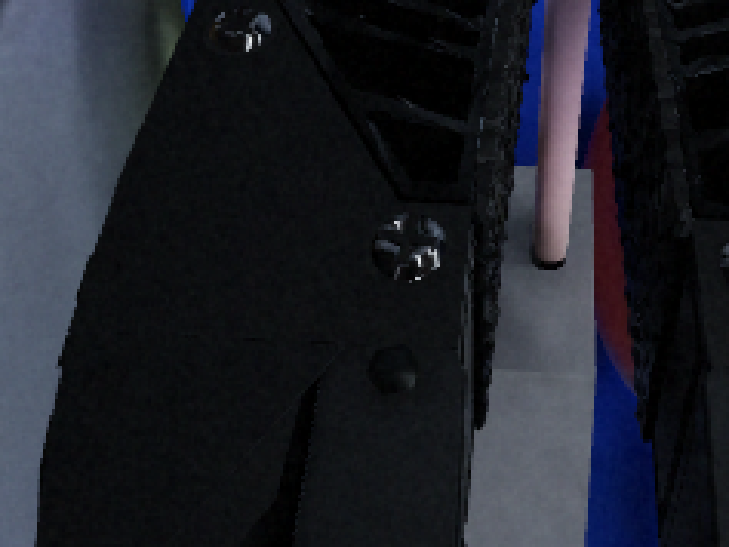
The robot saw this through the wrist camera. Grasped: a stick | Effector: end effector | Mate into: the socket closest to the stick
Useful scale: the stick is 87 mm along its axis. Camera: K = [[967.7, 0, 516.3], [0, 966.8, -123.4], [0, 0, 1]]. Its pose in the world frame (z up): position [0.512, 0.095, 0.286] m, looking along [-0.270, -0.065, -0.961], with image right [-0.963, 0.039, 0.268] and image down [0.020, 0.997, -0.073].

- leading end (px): (550, 234)
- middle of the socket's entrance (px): (548, 240)
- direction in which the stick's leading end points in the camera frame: [-0.02, 0.78, 0.63]
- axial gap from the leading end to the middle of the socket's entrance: 3.1 mm
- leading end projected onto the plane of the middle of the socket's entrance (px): (550, 247)
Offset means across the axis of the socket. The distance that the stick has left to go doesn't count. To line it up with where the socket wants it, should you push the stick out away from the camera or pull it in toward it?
Push out
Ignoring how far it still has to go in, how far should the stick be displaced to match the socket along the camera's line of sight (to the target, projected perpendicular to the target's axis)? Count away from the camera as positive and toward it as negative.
+1.6 mm
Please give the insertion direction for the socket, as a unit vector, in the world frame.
[-0.10, 0.86, -0.50]
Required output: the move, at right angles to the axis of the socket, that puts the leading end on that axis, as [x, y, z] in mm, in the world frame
[-0.1, -0.9, -1.4]
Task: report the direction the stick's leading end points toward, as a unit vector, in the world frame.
[-0.14, 0.73, -0.66]
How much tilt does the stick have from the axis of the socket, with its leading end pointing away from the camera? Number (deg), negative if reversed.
+12
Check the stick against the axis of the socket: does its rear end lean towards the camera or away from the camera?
towards
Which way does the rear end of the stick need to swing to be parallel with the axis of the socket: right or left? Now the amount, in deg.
left, 1°
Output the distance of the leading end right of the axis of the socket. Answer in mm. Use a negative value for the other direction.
+0.4
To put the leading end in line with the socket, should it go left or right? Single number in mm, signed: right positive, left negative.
-0.4
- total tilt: 12°
